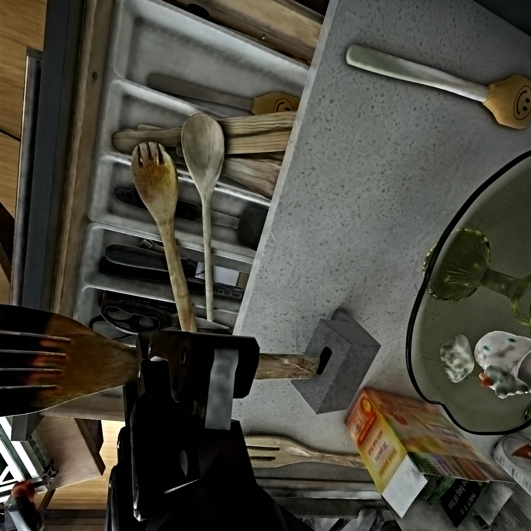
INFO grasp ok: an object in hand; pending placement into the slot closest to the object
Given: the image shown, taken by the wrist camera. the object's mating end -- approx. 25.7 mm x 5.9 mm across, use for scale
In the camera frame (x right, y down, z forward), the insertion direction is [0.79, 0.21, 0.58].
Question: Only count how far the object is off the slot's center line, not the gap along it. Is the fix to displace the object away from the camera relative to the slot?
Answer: No
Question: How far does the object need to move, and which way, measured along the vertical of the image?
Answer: 5.9 mm toward the top
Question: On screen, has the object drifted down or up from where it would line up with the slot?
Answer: Down
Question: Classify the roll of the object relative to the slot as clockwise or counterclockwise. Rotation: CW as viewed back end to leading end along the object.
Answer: Counterclockwise
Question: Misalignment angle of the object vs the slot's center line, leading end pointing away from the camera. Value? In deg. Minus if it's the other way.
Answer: 0.3
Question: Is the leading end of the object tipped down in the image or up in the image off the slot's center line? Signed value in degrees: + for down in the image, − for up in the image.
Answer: 0.8
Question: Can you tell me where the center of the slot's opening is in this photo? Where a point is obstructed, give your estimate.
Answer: (322, 360)
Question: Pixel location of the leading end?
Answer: (317, 366)
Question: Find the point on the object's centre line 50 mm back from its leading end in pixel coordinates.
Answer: (281, 366)
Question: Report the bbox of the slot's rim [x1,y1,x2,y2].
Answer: [314, 346, 331, 374]
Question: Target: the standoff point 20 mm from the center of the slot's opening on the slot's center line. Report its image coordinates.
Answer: (309, 360)
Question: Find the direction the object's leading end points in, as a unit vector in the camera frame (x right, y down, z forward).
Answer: [0.78, 0.22, 0.58]
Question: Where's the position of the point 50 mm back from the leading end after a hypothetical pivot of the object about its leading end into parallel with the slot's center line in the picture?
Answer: (280, 367)
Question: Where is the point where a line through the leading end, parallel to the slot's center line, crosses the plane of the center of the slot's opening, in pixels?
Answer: (318, 366)
